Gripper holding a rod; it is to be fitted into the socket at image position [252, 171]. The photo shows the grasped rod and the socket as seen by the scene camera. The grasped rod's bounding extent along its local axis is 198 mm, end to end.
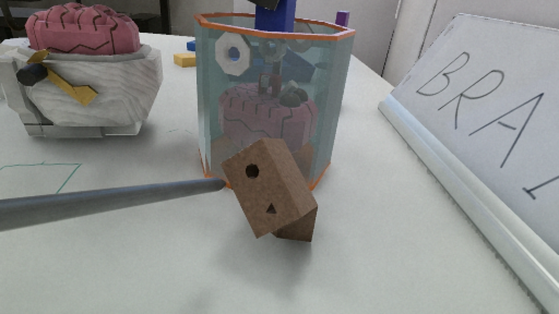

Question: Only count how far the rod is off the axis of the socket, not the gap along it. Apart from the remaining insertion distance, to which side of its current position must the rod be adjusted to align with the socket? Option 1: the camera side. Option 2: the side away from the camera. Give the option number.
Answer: 1
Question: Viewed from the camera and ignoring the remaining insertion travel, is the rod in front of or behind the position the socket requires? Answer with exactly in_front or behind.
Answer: behind
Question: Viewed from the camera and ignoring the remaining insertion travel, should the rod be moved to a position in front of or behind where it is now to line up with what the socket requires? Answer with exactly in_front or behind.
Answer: in_front
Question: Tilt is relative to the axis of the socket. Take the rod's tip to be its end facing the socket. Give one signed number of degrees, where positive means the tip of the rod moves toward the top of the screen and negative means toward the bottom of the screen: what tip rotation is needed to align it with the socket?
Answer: 2
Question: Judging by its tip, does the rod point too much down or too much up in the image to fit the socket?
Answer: down
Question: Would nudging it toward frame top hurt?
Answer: No
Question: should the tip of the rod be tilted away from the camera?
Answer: no
